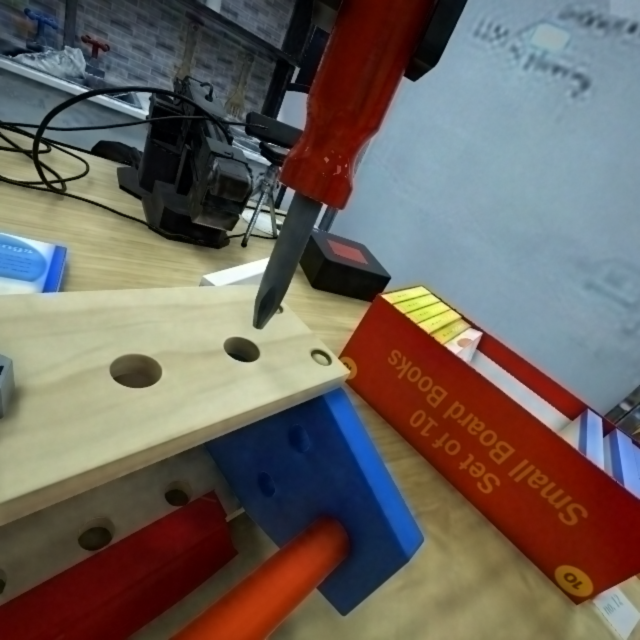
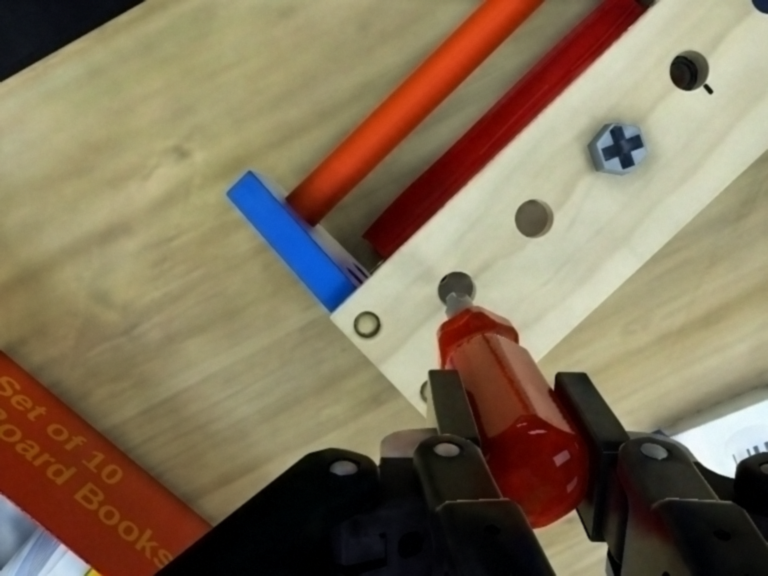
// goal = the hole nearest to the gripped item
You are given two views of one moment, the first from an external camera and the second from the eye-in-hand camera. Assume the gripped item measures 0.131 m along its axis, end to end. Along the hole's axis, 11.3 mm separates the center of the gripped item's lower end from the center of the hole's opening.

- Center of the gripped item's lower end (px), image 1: (257, 327)
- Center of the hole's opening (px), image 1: (242, 348)
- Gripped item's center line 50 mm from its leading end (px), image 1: (307, 203)
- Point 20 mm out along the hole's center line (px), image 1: (259, 309)
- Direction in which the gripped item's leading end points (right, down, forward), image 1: [-0.40, 0.85, 0.34]
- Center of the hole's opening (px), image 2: (457, 290)
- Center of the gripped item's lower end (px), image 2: (454, 297)
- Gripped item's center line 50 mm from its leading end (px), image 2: (473, 342)
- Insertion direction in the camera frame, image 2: [0.00, -0.11, 0.99]
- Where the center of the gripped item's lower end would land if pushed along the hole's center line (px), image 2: (451, 293)
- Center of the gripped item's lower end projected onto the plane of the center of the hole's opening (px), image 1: (247, 348)
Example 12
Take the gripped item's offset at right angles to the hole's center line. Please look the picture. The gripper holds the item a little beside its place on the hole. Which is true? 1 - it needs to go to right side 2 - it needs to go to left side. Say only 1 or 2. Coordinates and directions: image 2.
1
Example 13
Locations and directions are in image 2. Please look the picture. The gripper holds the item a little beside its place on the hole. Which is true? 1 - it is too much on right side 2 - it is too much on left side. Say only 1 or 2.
2
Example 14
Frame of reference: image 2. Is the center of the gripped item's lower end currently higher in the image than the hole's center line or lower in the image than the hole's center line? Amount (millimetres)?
Lower, 1.3 mm
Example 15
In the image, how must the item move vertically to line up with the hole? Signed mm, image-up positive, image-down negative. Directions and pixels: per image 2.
+1.3 mm
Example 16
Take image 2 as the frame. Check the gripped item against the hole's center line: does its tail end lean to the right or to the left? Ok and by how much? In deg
Right, 1 degree
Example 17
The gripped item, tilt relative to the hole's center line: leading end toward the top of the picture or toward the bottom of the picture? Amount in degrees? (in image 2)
Up, 9 degrees
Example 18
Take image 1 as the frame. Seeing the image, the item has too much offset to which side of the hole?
The right
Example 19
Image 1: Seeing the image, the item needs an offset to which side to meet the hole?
The left
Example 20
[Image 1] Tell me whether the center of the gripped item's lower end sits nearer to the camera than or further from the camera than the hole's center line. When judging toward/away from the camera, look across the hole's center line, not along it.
Further
